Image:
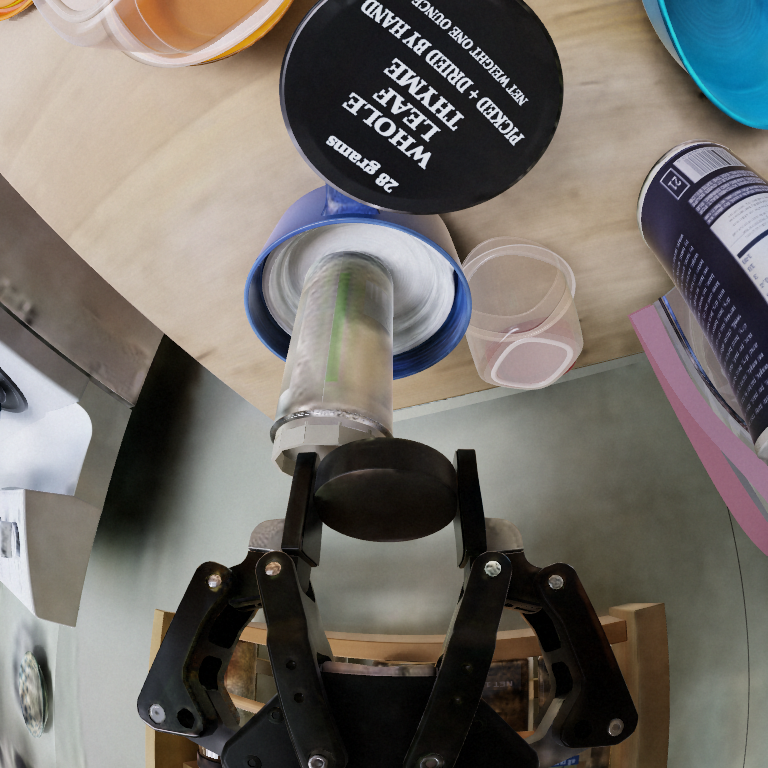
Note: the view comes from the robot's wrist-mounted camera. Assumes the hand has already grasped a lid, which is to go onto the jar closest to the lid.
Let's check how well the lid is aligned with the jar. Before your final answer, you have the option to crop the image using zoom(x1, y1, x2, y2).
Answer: zoom(100, 290, 520, 710)
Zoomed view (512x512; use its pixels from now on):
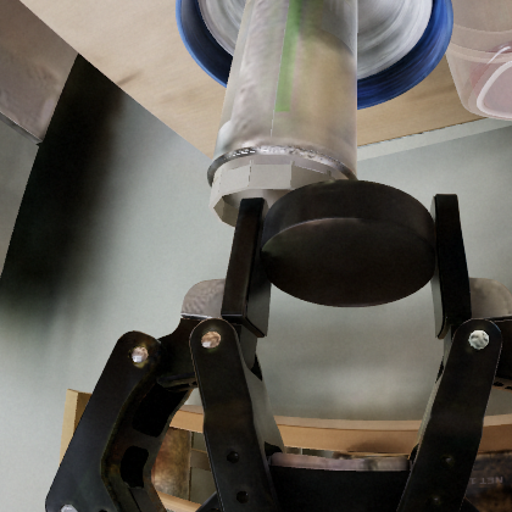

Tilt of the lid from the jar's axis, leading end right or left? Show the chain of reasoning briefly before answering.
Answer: Leading end at (349, 234)
10 mm back along its center line: (348, 263)
If it were straight, that would be at (348, 267)
The difference has a component of 1.0 px left
At about 3.54 px/mm, that's 1.0 / 3.54 = 0.3 mm
Its tail end leans asin(0.3 / 10) = 2° that way, so its leading end points right
Answer: Right

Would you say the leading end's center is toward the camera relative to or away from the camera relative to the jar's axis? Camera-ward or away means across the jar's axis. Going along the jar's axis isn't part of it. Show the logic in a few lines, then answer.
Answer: Leading end at (349, 234), jar at (279, 217)
Gap along the axis ≈ 6.5 mm
Pushed straight on, it lands at (349, 214)
Its miss has a component of 6.0 px toward the camera
Scale that way ≈ 1.23 px/mm
Offset = 6.0 / 1.23 = 4.9 mm
Answer: Toward

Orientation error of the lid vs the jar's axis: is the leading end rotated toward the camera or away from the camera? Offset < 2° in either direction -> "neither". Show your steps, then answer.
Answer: If it were straight, the lid would be seen about 70° from end-on
It's seen about 56° from end-on
Its tail end leans 70 - 56 = 14° toward the camera, so its leading end points away from the camera
Answer: Away

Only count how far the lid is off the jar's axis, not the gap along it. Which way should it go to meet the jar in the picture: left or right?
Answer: Left

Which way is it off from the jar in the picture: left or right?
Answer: Right

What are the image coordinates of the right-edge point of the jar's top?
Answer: (351, 220)

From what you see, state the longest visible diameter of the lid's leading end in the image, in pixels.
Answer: 171 px

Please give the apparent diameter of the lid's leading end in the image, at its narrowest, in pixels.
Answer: 97 px

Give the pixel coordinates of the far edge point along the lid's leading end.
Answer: (342, 276)

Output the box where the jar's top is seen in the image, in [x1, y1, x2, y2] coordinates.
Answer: [210, 186, 350, 240]

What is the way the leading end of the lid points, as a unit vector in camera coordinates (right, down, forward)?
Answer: [0.02, -0.65, 0.76]

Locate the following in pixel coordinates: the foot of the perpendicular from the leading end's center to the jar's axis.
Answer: (278, 236)
